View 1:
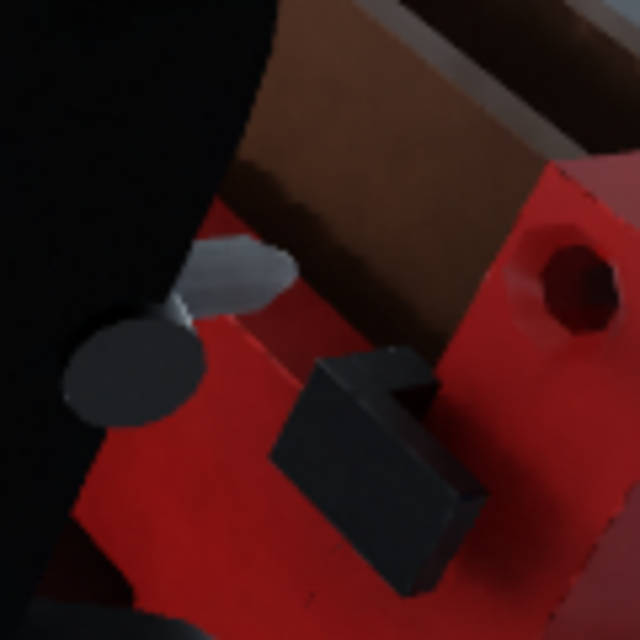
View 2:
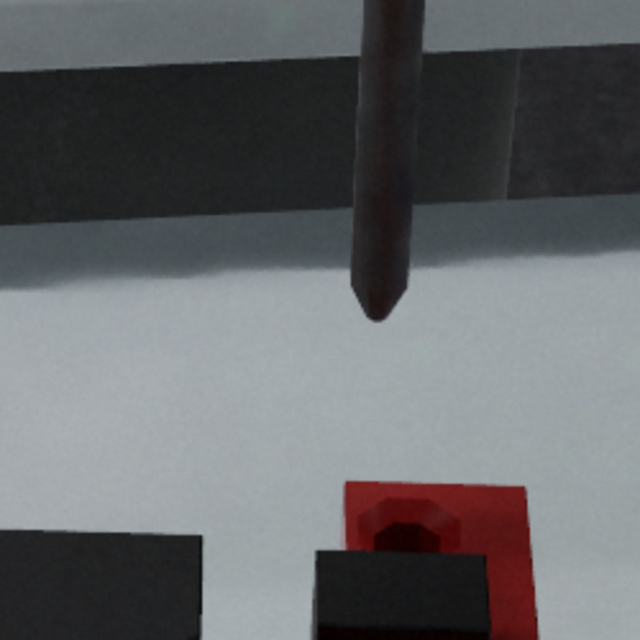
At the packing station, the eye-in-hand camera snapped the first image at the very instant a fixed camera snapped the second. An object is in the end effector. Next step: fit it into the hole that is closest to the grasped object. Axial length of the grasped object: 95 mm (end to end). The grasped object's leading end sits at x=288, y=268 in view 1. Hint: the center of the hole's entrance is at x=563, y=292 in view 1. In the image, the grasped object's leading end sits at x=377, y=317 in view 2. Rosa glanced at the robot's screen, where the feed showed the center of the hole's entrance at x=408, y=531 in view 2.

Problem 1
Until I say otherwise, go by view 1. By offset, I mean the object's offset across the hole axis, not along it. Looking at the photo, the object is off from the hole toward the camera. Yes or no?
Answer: No

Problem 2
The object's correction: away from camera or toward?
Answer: Toward the camera.

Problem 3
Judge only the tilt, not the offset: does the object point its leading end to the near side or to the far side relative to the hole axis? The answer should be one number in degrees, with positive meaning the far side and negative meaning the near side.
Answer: -1
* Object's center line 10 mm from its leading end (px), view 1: x=194, y=280
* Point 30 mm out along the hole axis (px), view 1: x=305, y=332
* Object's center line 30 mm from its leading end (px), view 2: x=389, y=81
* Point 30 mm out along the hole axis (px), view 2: x=427, y=317
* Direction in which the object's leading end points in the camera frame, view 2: [-0.02, 0.76, 0.65]
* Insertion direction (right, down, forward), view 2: [-0.04, 0.76, 0.65]
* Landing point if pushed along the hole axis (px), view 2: x=361, y=518
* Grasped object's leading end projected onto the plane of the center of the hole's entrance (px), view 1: x=529, y=234
